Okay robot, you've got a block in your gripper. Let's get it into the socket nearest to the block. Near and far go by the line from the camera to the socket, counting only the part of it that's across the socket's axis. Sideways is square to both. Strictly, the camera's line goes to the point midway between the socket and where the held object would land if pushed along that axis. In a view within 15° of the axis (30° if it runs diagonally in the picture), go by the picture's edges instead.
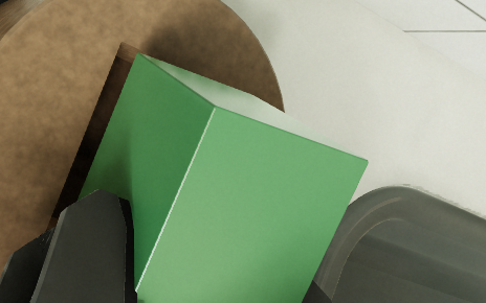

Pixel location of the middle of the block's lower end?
x=159, y=164
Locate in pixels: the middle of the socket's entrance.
x=142, y=159
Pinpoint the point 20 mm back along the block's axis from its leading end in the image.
x=196, y=207
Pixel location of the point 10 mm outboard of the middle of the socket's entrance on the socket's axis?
x=166, y=168
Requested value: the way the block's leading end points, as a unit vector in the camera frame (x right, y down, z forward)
[-0.25, -0.25, 0.94]
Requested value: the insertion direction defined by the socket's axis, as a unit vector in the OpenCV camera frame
[-0.42, -0.09, 0.90]
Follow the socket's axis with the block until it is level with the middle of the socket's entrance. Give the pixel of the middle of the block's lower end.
x=142, y=157
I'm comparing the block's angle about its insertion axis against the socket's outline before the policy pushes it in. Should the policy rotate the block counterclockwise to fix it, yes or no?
No.
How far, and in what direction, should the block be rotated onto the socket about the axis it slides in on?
4 degrees clockwise
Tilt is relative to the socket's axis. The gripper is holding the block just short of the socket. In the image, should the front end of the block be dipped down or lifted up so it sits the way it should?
down
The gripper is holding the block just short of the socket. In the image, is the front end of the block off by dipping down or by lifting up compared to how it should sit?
up
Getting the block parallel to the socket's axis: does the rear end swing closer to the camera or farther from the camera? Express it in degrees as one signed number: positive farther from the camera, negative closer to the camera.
6
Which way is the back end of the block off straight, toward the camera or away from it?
Toward the camera, by 6°.
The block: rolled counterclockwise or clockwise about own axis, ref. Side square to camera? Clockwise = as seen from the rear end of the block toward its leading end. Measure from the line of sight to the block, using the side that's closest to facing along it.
counterclockwise
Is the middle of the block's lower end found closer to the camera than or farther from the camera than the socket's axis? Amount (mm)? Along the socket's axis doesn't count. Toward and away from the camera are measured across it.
0.2 mm closer
